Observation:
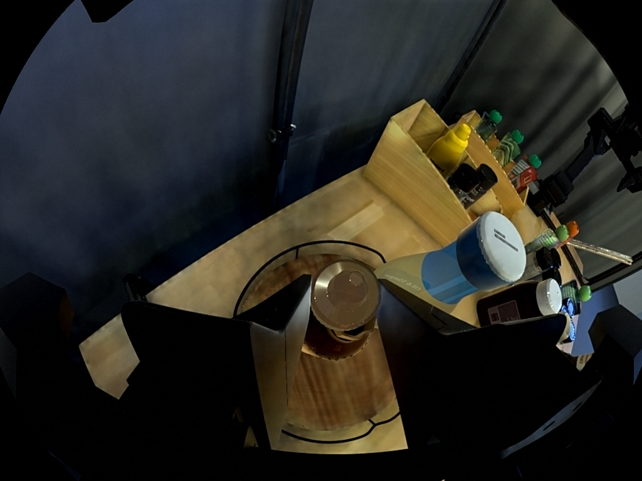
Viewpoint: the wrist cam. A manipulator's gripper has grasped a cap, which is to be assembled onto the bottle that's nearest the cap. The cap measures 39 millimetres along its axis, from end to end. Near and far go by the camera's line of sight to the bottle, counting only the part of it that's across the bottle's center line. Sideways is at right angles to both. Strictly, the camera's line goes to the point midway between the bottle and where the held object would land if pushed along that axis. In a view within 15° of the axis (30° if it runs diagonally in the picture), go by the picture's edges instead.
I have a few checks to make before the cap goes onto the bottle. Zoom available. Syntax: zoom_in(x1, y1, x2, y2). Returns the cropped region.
zoom_in(240, 210, 430, 400)
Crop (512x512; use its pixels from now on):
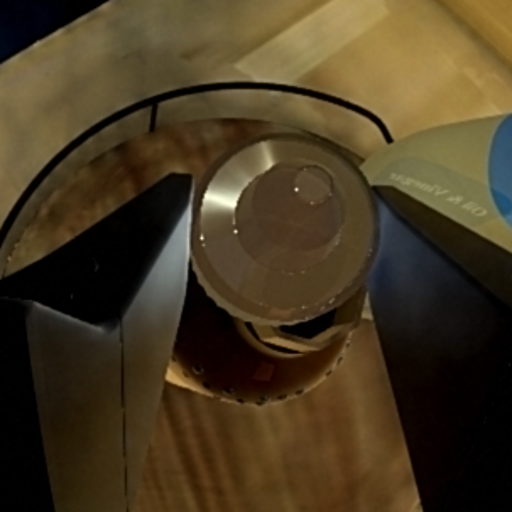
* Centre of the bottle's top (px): x=313, y=289
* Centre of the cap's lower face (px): x=274, y=240
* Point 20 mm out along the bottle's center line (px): x=350, y=275
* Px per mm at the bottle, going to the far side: 4.6
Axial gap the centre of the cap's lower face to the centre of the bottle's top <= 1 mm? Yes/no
No
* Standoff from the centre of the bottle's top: 18.0 mm
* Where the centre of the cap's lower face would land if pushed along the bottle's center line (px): x=250, y=258
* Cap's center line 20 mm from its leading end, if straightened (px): x=311, y=214
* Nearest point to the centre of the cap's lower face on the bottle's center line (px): x=346, y=277
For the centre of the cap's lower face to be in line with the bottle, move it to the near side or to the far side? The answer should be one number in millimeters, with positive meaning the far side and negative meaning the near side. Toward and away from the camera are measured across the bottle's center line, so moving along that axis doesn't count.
+8.8
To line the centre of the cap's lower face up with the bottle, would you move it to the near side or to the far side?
Far side
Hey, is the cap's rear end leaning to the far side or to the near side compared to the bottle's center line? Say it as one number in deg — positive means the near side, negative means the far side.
+9
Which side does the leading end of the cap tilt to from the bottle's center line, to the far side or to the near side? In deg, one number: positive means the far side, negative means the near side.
+9
